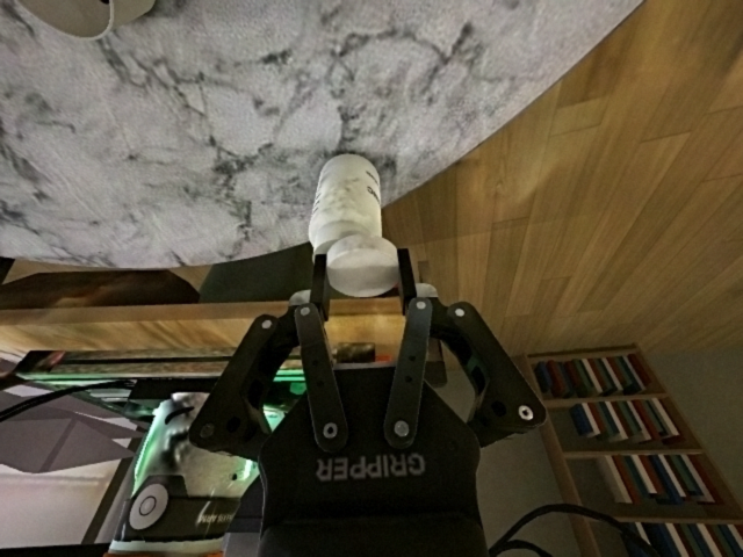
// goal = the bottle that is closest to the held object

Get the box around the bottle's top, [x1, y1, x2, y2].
[312, 239, 374, 280]
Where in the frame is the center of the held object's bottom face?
(363, 260)
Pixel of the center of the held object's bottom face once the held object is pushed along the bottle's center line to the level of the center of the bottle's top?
(363, 257)
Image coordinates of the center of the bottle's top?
(343, 261)
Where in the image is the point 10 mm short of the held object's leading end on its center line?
(363, 272)
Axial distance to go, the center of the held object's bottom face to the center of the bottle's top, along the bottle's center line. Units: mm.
2.9 mm
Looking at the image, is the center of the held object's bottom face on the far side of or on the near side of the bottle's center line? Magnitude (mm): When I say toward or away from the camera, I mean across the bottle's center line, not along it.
4.8 mm to the near side
